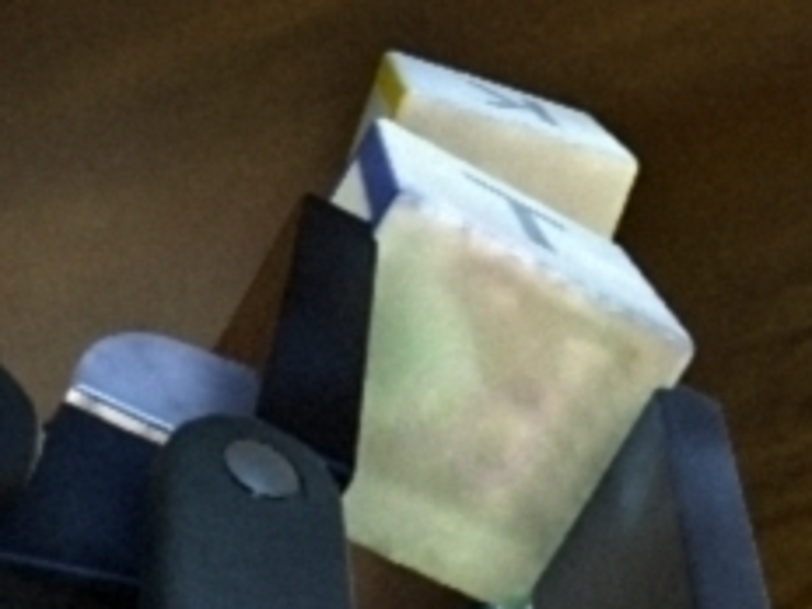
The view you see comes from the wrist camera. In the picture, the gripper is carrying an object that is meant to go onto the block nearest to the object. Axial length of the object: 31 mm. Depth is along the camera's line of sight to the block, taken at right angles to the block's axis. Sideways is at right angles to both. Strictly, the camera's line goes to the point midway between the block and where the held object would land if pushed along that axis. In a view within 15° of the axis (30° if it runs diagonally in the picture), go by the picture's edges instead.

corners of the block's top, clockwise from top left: [405, 84], [644, 161], [558, 389], [324, 322]
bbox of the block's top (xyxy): [324, 84, 644, 389]
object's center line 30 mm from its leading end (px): [466, 411]
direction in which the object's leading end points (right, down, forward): [-0.13, -0.27, 0.95]
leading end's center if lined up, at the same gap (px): [516, 298]
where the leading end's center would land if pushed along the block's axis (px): [407, 247]
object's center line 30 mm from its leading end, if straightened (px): [469, 412]
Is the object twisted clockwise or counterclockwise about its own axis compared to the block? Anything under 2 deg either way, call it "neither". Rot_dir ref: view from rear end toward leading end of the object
clockwise
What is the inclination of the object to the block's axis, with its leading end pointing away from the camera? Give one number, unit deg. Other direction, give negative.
0
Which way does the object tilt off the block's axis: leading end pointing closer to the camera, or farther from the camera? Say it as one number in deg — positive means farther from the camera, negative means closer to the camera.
0
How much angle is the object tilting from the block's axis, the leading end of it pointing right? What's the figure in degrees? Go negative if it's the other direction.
0
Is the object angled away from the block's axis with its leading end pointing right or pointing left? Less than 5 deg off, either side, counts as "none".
none
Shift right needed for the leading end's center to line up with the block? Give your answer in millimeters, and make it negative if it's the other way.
+8
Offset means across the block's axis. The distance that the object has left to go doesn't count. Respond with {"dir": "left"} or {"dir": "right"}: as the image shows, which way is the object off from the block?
{"dir": "left"}
